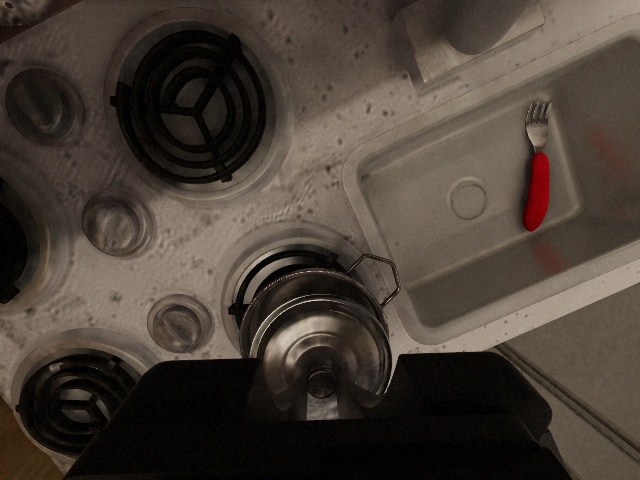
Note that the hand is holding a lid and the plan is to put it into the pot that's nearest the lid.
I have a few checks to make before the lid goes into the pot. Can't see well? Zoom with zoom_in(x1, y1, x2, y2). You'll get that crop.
zoom_in(160, 180, 460, 480)
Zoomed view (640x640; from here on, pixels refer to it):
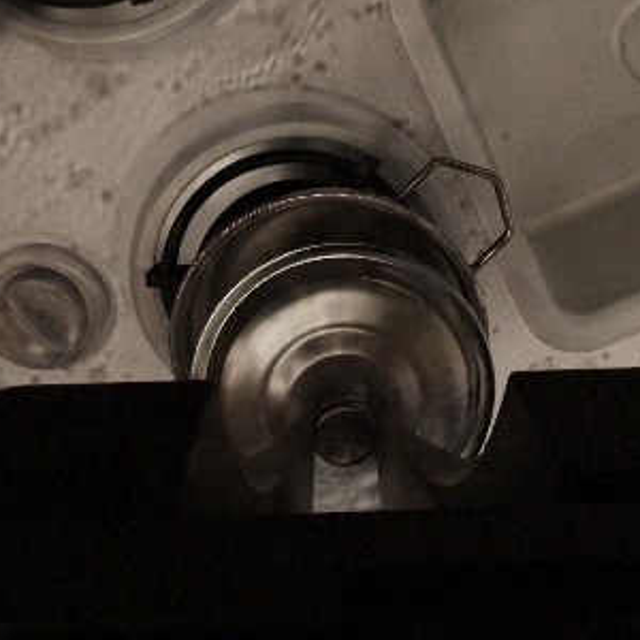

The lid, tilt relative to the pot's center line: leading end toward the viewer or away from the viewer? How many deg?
Away, 5.5°

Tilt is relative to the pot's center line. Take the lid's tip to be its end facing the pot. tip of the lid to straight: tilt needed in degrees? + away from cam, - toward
-5.5°

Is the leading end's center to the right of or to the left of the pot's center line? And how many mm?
Right, 3.8 mm

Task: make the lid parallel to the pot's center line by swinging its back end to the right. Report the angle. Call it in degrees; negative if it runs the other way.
0.2

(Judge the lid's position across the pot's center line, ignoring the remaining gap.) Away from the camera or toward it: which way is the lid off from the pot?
away

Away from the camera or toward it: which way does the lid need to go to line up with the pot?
toward
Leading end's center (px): [343, 389]
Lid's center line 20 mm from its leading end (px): [344, 433]
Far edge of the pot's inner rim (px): [332, 481]
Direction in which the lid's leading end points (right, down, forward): [-0.02, -0.07, 1.00]
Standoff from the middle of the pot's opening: 7.4 mm
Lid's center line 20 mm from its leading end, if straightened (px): [345, 440]
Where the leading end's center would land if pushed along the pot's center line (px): [342, 374]
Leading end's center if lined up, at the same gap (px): [329, 360]
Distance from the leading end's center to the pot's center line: 10.4 mm
